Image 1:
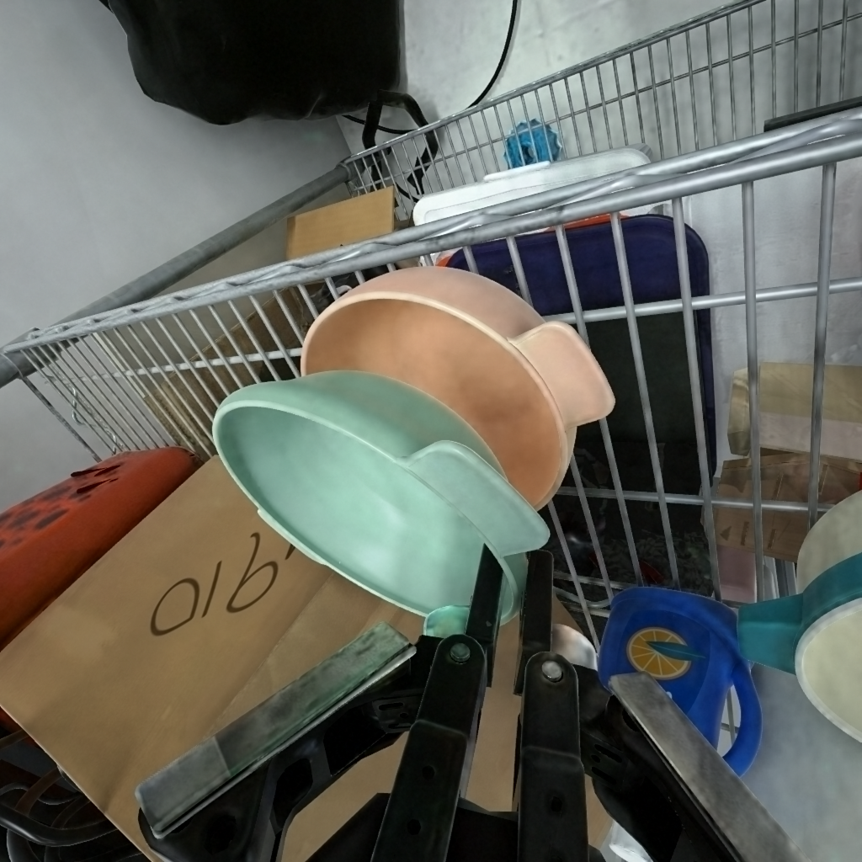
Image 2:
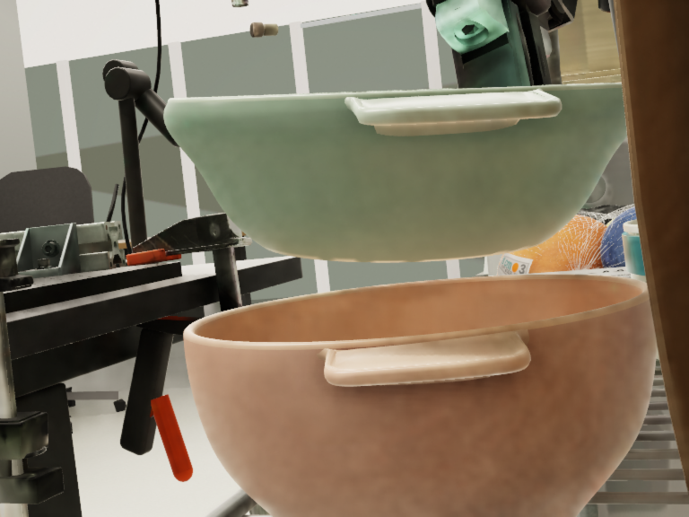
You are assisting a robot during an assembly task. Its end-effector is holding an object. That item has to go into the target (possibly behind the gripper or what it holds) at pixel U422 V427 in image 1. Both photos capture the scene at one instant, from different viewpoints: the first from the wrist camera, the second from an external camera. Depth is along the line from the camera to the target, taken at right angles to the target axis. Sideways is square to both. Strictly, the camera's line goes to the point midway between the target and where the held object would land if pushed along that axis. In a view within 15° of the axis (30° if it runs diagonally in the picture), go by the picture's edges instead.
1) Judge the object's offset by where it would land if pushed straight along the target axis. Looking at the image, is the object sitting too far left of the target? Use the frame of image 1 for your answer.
No
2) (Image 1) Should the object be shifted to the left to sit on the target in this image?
Yes
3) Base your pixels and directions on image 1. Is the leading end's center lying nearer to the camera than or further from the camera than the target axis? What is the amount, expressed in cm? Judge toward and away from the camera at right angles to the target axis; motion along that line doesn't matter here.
0.55 cm nearer
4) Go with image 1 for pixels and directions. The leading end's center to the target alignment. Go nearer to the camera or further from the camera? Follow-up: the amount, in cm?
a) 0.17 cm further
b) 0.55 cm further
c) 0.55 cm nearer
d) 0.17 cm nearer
b
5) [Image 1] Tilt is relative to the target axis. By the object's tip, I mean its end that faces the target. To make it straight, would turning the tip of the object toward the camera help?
No
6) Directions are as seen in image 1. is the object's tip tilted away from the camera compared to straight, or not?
no
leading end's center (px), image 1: (409, 450)
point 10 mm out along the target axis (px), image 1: (410, 443)
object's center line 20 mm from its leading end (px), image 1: (382, 490)
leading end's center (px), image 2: (403, 236)
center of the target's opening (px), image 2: (414, 303)
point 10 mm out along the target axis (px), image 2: (411, 265)
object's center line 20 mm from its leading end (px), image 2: (401, 161)
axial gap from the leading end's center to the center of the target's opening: 1.74 cm
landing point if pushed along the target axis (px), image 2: (409, 301)
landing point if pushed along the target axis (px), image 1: (429, 422)
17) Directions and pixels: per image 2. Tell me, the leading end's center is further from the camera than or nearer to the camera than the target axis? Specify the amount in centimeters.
0.56 cm further
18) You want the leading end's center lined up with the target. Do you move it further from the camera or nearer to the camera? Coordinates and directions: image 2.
nearer
